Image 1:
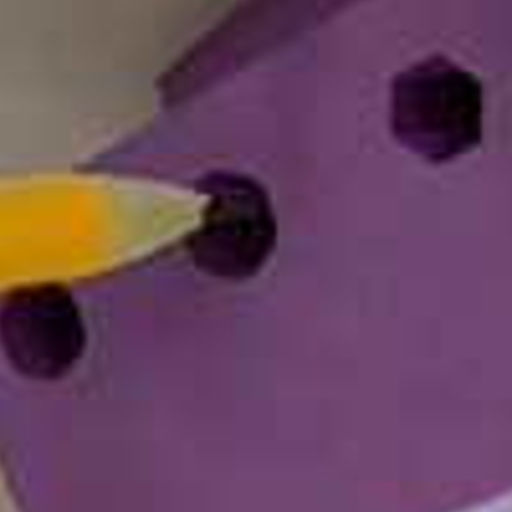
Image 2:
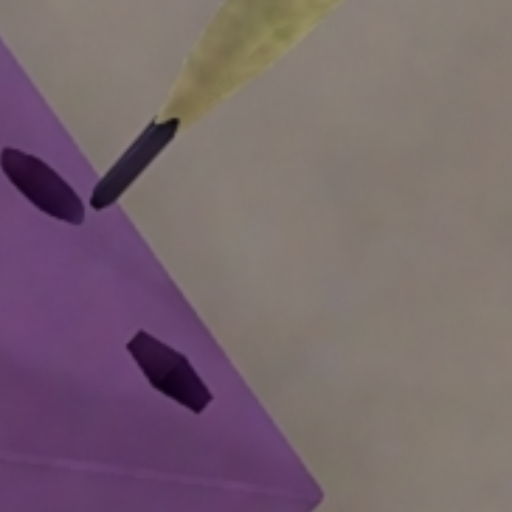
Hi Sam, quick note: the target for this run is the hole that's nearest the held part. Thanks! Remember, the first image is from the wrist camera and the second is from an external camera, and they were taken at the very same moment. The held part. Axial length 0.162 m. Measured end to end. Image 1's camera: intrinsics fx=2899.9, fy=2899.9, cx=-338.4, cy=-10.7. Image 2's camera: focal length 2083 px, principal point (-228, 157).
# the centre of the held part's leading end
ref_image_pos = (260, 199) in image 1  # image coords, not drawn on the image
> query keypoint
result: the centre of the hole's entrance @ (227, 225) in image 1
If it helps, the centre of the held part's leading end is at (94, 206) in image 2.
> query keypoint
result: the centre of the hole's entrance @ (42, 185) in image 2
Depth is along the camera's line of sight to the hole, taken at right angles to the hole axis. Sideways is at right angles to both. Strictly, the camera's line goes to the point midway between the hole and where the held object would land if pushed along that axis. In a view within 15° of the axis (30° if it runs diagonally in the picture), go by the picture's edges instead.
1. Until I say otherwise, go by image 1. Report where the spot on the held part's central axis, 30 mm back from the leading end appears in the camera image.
(40, 229)

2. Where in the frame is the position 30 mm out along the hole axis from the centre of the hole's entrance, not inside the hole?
(8, 257)

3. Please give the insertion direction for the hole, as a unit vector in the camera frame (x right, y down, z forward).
[0.67, -0.02, 0.74]

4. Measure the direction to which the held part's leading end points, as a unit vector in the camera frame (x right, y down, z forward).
[0.67, -0.02, 0.74]

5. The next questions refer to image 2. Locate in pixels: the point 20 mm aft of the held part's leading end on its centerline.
(257, 22)

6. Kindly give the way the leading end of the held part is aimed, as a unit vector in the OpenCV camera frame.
[-0.56, 0.71, 0.43]

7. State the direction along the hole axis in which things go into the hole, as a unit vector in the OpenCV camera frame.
[-0.56, 0.71, 0.43]

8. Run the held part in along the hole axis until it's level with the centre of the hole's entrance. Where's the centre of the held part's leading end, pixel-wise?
(73, 230)

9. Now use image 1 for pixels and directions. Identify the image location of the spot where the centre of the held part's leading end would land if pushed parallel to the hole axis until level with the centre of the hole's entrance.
(278, 197)

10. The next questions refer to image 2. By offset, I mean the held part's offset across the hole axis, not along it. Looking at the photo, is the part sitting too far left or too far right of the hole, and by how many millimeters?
Too far right, 4 mm

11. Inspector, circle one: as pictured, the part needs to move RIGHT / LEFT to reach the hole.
Left

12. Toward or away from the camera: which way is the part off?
Toward the camera

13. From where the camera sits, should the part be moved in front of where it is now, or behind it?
behind

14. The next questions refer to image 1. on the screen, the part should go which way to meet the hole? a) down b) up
a

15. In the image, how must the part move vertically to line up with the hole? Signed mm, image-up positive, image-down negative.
-2 mm
